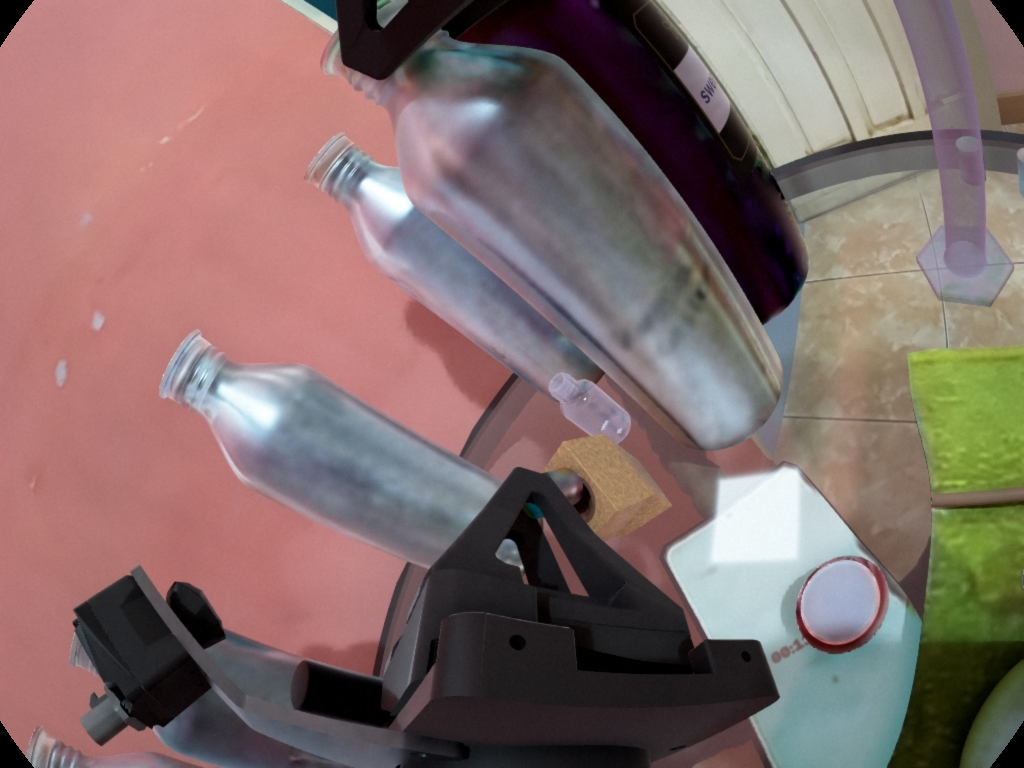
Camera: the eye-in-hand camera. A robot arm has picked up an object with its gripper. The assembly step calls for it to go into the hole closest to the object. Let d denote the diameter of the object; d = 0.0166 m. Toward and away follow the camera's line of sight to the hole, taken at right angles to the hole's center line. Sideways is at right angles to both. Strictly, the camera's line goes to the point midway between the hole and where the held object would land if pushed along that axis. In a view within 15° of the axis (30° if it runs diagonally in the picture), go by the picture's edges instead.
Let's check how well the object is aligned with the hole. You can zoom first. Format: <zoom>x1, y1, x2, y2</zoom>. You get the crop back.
<zoom>510, 430, 640, 560</zoom>
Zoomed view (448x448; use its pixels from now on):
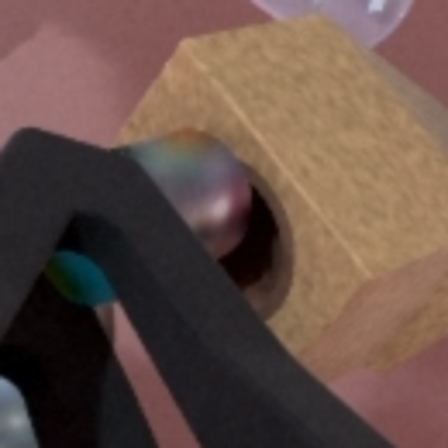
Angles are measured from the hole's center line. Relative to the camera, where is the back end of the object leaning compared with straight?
Toward the camera
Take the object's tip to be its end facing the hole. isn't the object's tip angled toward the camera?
no
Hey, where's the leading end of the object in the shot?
[194, 195]
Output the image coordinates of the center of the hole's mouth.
[223, 242]
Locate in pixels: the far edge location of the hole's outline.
[171, 257]
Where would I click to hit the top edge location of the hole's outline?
[200, 170]
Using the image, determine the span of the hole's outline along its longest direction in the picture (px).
150 px
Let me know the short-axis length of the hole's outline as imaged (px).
109 px
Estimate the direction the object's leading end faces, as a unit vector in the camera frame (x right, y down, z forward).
[0.67, -0.02, 0.74]
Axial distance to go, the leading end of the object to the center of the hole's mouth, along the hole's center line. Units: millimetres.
3.2 mm
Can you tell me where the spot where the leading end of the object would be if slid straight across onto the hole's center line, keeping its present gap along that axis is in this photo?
[205, 248]
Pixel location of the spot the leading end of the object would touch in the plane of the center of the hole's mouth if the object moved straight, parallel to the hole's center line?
[211, 190]
